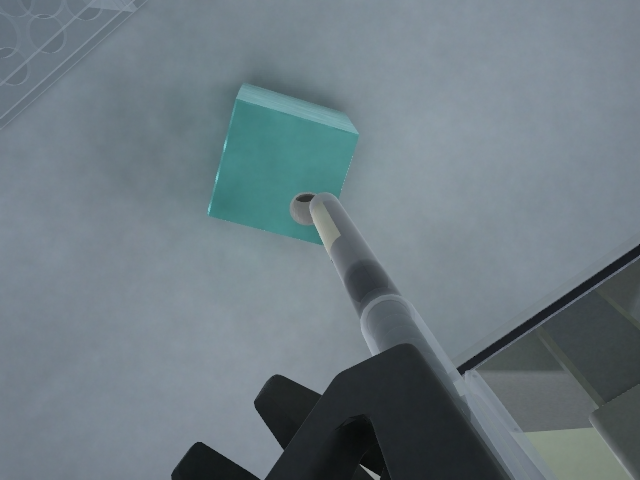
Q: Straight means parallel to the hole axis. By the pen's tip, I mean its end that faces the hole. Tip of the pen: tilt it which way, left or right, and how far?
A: 5° to the right

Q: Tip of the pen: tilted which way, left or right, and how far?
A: 5° to the left

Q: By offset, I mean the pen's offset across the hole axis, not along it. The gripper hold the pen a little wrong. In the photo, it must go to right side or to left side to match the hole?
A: Left side

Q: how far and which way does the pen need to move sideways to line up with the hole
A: 5.3 mm left

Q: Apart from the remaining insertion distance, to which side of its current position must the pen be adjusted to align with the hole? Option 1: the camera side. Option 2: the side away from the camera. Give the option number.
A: 2

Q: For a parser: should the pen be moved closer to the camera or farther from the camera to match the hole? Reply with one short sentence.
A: It should be moved farther from the camera.

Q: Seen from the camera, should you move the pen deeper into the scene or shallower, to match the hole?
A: Deeper
